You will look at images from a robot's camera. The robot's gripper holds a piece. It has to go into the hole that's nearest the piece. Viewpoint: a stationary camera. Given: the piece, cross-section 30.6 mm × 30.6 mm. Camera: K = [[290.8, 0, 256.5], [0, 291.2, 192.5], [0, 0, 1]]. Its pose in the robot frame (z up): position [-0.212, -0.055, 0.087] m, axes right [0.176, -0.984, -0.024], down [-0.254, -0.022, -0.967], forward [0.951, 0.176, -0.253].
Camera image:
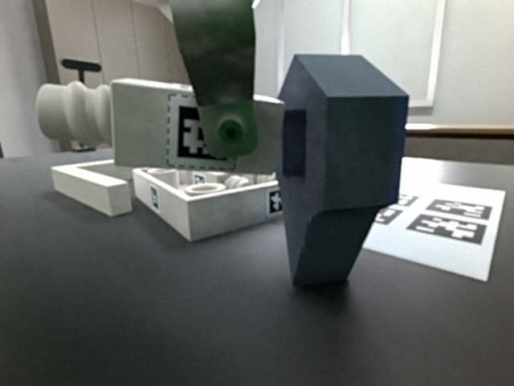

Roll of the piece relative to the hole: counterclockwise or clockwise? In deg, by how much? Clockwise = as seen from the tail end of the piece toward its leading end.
8° clockwise
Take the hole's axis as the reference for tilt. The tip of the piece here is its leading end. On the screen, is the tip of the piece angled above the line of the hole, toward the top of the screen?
No
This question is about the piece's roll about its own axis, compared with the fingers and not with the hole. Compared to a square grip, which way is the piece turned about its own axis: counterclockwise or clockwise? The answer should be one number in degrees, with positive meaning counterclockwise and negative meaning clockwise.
1
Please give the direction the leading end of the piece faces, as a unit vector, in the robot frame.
[0.39, -0.91, -0.13]
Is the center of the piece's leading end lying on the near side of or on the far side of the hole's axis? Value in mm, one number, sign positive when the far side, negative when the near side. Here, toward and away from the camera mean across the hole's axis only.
-0.8
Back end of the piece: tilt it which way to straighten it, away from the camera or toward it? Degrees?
Away from the camera, 2°
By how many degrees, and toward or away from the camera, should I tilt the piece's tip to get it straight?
2 degrees, toward the camera.
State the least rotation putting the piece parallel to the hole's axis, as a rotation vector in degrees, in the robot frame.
[-7, -3, -2]
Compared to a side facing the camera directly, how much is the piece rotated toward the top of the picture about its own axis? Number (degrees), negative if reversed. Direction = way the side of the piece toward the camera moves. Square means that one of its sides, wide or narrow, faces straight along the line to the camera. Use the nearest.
-10
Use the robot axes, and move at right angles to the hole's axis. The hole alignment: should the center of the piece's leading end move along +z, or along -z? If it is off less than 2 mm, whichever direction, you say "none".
-z
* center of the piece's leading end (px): [270, 134]
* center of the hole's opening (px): [292, 147]
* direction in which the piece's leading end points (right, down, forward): [0.97, 0.05, 0.25]
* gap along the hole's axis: 10.6 mm
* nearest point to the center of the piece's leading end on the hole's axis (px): [270, 148]
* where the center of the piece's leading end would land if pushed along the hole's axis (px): [293, 133]
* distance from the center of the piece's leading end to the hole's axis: 6.3 mm
